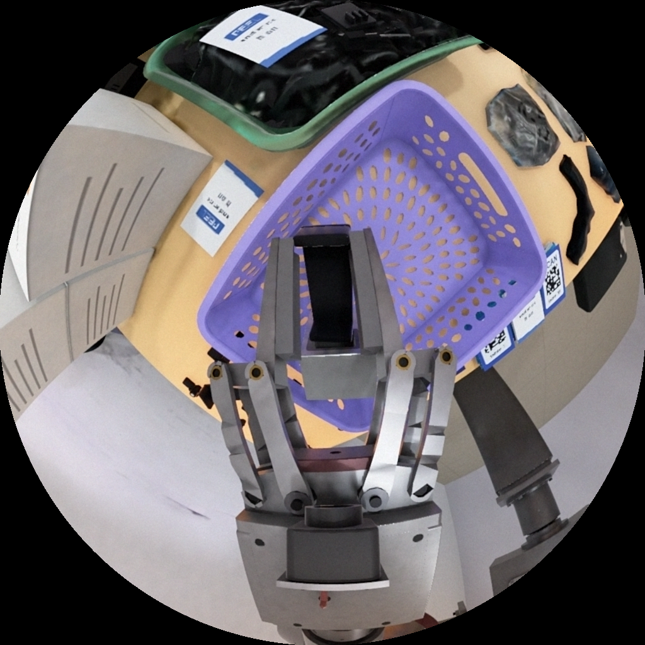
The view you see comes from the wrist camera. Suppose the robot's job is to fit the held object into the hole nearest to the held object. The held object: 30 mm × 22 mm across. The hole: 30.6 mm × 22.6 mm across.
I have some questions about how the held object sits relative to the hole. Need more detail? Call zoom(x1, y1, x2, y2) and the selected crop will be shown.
zoom(230, 150, 430, 350)
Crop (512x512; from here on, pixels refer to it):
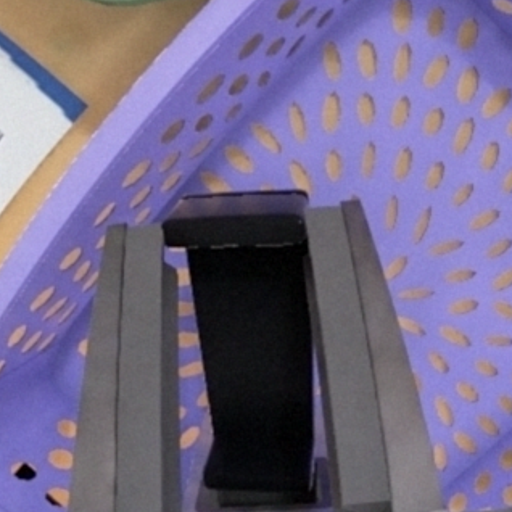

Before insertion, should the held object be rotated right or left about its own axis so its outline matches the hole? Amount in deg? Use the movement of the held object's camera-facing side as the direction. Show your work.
Across its leading end, its midline runs from [210, 465] to [313, 469]
Matched to the hole, that would run from [209, 469] to [313, 465]
So it's rolled about 7° left
Answer: Right, 7°

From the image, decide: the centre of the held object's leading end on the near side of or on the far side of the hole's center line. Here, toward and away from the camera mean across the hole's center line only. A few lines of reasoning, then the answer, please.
Leading end at [261, 467], hole at [265, 483]
Gap along the axis ≈ 2.6 mm
Pushed straight in, it lands at [261, 475]
Its miss has a component of 8.6 px to the far side
Scale that way ≈ 1.82 px/mm
Offset = 8.6 / 1.82 = 4.7 mm
Answer: Far side

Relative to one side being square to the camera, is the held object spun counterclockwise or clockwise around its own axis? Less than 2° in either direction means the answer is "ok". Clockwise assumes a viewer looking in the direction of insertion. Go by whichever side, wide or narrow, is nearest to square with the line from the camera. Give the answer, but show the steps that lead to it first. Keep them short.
Across its leading end, its midline runs from [210, 465] to [313, 469]
Square to the camera, that would run from [209, 471] to [313, 462]
So it's rolled about 10° clockwise
Answer: Clockwise

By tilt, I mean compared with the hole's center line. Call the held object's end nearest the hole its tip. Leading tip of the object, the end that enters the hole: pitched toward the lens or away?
Away

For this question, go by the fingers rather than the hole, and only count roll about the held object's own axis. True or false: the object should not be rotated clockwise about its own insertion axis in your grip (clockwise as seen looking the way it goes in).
True

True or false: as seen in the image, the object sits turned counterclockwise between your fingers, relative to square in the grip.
False
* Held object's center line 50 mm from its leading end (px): [246, 308]
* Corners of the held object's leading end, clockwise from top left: [216, 441], [315, 444], [311, 496], [202, 492]
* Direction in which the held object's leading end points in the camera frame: [0.09, 0.77, 0.63]
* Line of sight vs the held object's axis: 48°
